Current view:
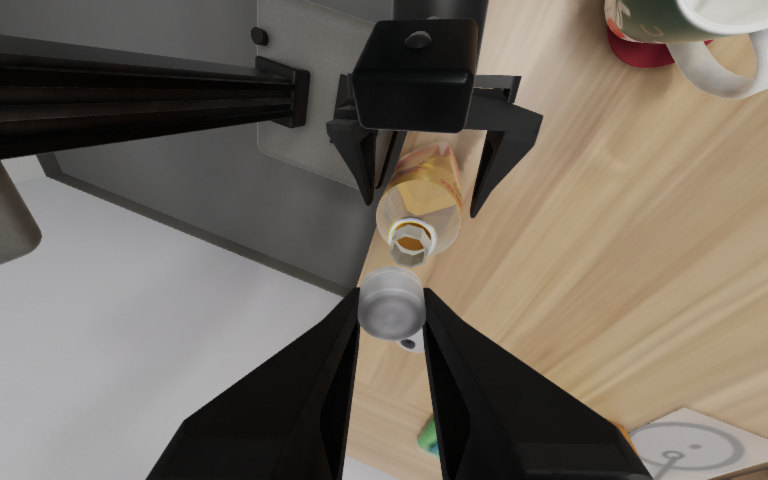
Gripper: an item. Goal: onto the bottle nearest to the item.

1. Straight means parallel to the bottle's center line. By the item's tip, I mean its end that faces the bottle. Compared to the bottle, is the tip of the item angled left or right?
Left.
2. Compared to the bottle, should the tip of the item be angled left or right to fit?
Right.
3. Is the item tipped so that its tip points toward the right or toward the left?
Its tip points toward the left.
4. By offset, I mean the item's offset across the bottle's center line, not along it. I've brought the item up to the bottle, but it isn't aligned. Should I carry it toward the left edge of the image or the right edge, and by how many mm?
The right edge, 2.3 mm
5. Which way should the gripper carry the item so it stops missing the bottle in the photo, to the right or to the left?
It should carry it to the right.
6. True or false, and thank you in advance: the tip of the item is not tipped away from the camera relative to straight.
False
